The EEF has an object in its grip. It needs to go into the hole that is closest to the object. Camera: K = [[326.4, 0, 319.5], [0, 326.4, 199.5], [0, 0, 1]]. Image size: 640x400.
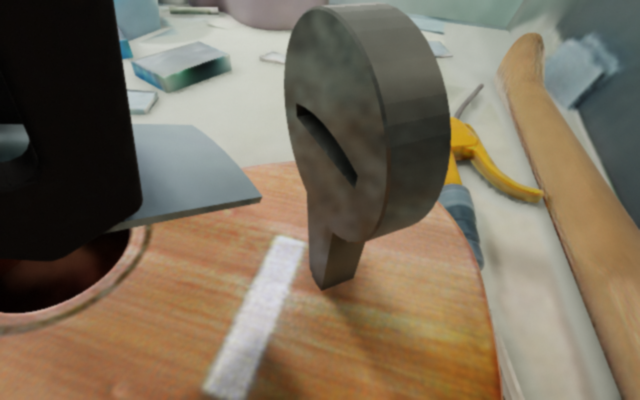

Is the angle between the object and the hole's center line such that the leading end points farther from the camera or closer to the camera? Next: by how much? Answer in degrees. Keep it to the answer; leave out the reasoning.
25 degrees farther

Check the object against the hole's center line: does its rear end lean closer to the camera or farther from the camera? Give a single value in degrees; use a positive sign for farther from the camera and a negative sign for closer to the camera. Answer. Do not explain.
-25

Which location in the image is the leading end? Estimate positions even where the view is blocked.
(223, 157)

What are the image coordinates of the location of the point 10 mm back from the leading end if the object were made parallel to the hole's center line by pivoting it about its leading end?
(181, 166)

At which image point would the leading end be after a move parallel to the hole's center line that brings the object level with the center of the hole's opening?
(321, 136)

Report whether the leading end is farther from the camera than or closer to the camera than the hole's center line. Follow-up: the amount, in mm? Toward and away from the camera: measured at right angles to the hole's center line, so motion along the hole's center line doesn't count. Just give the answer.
1 mm farther

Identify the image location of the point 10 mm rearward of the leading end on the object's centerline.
(183, 160)

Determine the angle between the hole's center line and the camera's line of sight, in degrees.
67

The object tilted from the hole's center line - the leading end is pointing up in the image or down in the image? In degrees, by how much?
7 degrees down

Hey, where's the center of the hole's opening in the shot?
(322, 136)
